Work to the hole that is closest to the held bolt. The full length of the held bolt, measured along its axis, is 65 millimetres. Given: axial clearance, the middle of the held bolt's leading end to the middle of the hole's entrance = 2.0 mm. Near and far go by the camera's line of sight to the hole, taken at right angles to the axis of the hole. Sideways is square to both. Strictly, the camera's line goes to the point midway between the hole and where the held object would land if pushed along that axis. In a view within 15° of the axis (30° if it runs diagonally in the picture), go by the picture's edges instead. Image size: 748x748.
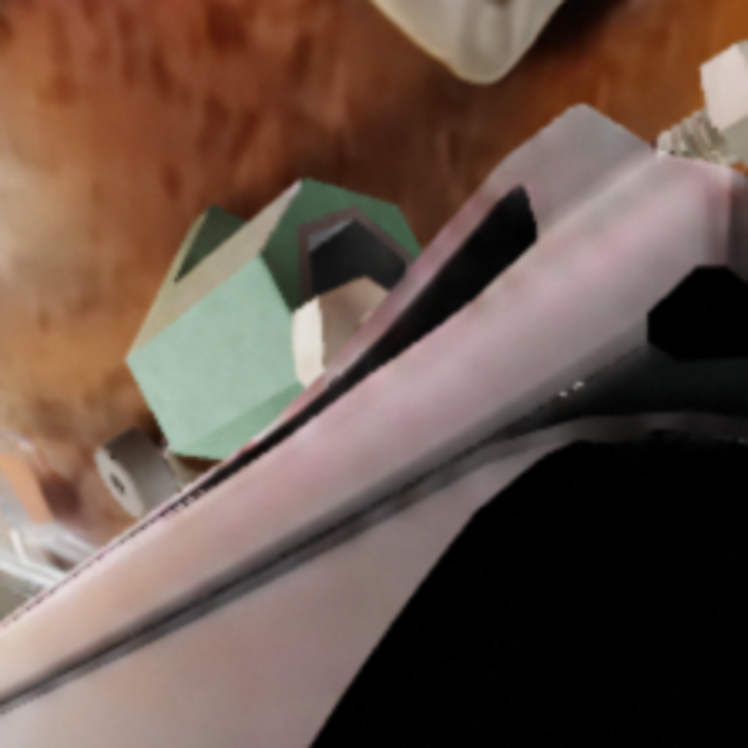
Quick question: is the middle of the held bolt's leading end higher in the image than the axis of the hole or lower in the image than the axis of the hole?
Lower
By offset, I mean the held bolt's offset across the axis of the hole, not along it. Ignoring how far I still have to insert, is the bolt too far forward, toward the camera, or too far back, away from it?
It's too far forward.
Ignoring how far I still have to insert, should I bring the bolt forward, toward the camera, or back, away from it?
I should bring it back.
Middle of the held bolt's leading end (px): (343, 357)
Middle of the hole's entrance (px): (361, 280)
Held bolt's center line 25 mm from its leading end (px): (481, 277)
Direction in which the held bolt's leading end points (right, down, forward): [-0.64, 0.42, 0.64]
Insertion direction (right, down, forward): [-0.65, 0.42, 0.64]
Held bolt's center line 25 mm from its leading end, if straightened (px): (482, 276)
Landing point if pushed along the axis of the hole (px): (334, 363)
